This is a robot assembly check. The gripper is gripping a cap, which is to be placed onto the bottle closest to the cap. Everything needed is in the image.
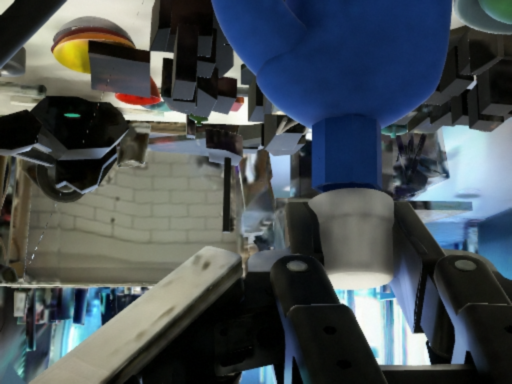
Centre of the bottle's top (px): [346, 188]
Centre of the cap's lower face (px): [349, 205]
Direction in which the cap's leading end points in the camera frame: [0.01, -0.91, 0.40]
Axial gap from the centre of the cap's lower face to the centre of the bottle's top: 4.1 mm
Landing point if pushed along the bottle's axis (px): [349, 191]
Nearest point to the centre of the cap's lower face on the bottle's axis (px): [347, 202]
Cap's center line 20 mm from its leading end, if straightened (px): [349, 273]

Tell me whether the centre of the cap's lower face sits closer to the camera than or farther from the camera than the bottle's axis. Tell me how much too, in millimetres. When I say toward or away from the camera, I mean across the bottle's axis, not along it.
Farther, 4.7 mm

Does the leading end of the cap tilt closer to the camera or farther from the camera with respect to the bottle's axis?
Farther

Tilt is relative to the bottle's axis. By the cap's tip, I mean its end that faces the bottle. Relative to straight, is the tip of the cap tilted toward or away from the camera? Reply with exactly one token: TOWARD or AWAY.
AWAY

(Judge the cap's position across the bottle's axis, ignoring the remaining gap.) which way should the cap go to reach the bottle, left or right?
left

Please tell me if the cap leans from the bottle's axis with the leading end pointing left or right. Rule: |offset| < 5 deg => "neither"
neither

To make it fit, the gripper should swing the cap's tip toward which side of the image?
Right
